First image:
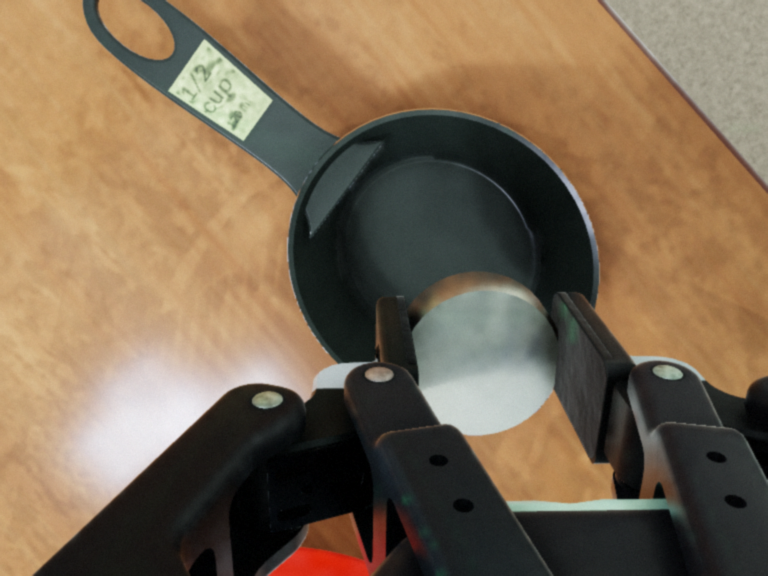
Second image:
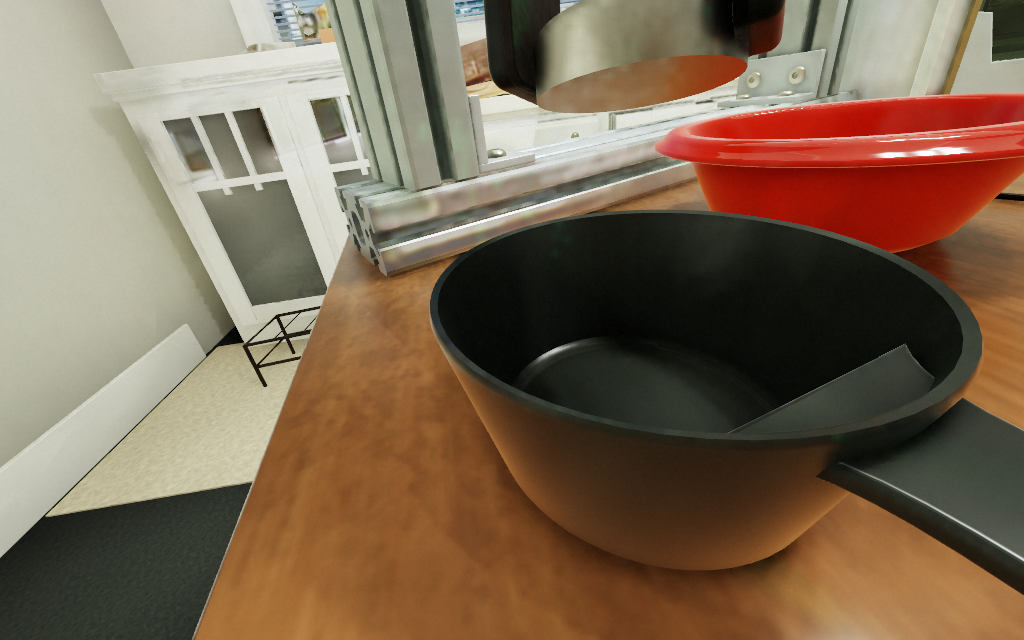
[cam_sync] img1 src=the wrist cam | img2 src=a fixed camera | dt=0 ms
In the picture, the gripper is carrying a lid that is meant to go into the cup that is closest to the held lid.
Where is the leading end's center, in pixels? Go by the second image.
(634, 90)
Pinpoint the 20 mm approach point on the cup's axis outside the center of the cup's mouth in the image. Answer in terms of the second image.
(646, 160)
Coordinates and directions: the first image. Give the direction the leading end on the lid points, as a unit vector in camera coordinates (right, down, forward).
[-0.04, -0.33, 0.94]
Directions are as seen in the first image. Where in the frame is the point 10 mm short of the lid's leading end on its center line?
(480, 364)
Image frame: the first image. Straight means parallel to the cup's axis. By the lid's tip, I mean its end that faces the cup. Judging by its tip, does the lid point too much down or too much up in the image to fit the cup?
up
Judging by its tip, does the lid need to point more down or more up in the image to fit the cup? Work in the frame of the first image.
down
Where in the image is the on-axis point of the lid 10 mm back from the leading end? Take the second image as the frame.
(633, 30)
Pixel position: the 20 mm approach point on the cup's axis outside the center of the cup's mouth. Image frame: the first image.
(446, 273)
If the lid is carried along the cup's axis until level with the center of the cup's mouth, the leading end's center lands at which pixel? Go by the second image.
(631, 240)
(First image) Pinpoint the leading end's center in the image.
(473, 346)
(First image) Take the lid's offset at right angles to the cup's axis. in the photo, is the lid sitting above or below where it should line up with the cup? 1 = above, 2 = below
2
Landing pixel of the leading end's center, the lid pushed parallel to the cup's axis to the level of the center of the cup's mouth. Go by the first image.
(464, 323)
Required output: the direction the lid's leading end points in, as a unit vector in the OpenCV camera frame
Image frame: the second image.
[0.10, 0.95, 0.28]
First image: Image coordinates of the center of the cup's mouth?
(442, 264)
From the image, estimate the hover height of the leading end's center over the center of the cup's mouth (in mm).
30.2 mm
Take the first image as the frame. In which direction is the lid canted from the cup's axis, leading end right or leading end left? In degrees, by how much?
Left, 5°
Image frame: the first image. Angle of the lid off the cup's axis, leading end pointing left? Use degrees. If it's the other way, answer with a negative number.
+5
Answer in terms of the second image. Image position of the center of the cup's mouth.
(642, 270)
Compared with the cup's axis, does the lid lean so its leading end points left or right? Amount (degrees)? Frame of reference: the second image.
Right, 2°
